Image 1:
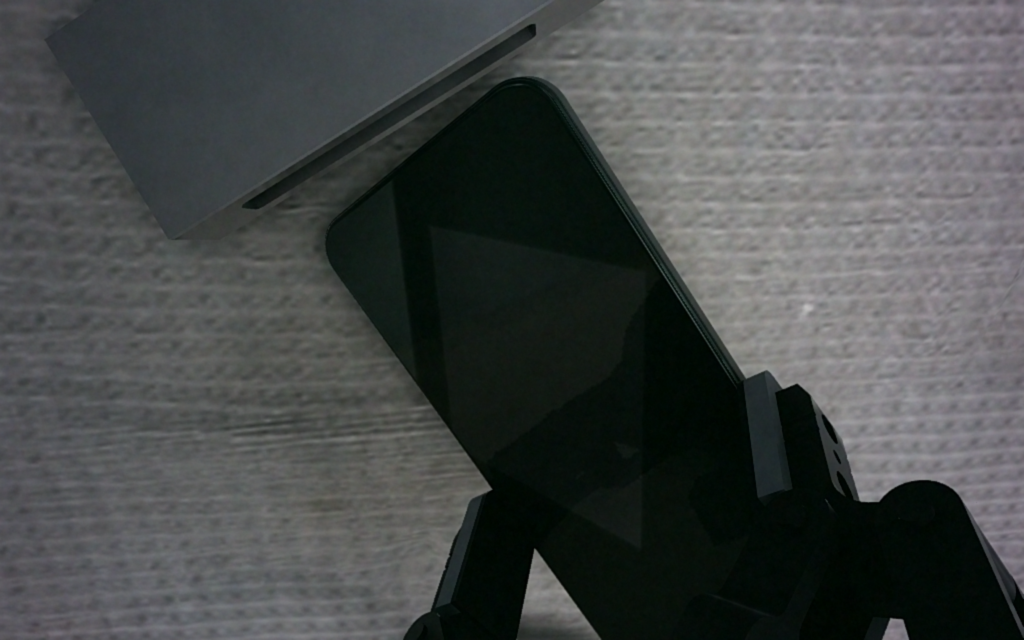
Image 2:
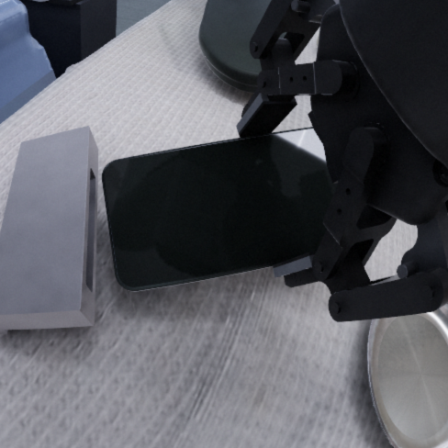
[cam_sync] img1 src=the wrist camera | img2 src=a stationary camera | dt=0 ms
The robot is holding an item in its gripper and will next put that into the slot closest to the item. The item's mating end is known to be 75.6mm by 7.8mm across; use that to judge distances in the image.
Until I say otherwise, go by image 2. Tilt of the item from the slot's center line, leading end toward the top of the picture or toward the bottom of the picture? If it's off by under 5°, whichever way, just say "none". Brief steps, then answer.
Leading end at (108, 226)
50 mm back along its center line: (197, 210)
If it were straight, that would be at (198, 211)
The difference has a component of 0.7 px toward the top of the picture
At about 1.85 px/mm, that's 0.7 / 1.85 = 0.4 mm
Its back end leans asin(0.4 / 50) = 0° that way
=> none
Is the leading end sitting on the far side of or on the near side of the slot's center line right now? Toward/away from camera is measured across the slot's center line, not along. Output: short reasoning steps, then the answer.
Image 2: leading end at (108, 226), slot at (91, 223)
Image 1: leading end at (412, 155), slot at (388, 121)
Let g be the gap along the axis, d the offset away from image 2's camera, and s the offset downward in image 2
s ≈ 2.8 mm
In image 2 it looks 9.2 mm out along the axis: 0.97 g + 0.25 d = 9.2
In image 1 it looks 0.8 mm across the axis (right is positive): 0.69 d - 0.72 s = 0.8
Solving: g = 8.4 mm, d = 4.1 mm
=> far side
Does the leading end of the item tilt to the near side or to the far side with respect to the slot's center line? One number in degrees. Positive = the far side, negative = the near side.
-6
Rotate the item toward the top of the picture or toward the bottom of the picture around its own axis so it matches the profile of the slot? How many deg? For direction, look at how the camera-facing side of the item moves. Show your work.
Across its leading end, its midline runs from (101, 172) to (116, 284)
Matched to the slot, that would run from (104, 183) to (112, 277)
So it's rolled about 22° toward the bottom of the picture
=> up, 22°
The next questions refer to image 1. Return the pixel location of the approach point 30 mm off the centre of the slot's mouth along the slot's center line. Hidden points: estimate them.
(454, 234)
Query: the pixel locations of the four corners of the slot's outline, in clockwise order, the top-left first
(237, 207), (535, 20), (536, 36), (258, 209)
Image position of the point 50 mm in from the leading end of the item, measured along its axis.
(530, 324)
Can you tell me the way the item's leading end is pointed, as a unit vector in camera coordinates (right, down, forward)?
[-0.57, -0.81, -0.14]
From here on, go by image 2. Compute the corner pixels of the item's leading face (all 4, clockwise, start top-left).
(100, 170), (102, 174), (117, 284), (115, 283)
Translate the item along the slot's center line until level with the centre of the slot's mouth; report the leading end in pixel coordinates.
(94, 228)
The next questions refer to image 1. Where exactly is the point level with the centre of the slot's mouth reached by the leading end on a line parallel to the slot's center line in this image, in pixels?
(394, 124)
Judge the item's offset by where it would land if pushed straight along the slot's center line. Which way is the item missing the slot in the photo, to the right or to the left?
It's missing it to the right.
